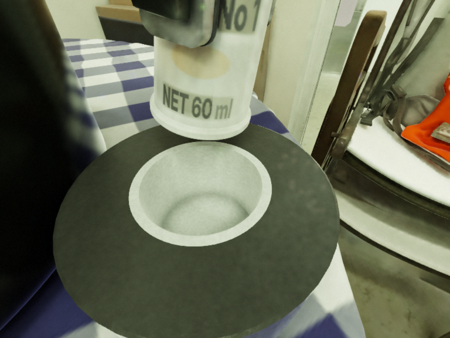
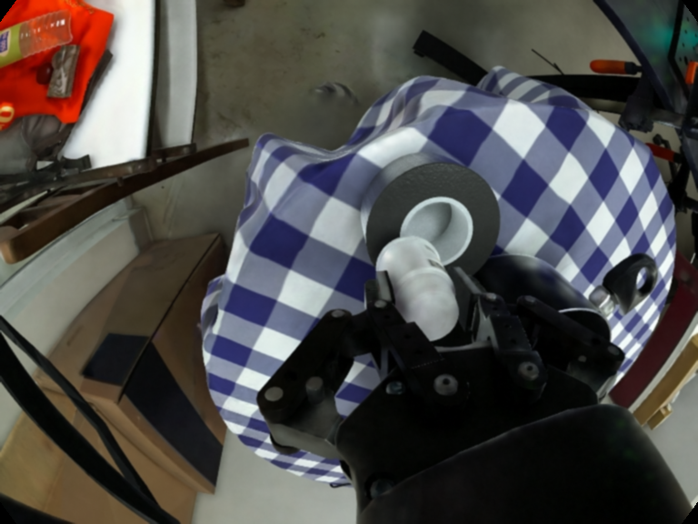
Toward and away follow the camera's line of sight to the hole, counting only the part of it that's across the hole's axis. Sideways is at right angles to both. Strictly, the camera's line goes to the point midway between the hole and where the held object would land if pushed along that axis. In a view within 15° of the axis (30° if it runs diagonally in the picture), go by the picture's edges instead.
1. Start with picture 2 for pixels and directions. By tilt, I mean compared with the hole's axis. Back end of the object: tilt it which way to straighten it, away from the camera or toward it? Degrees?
Away from the camera, 10°
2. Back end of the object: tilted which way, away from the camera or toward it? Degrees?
Toward the camera, 10°
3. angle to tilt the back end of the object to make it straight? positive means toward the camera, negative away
-10°
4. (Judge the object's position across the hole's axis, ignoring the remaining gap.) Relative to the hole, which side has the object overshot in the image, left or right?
Left
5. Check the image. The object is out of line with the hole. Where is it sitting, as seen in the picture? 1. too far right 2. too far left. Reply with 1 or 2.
2
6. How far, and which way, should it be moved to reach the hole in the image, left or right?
30.0 mm right
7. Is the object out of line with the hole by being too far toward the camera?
No
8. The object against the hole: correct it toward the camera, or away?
toward the camera
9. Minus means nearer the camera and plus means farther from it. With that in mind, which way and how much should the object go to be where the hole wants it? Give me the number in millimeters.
-1.5 mm
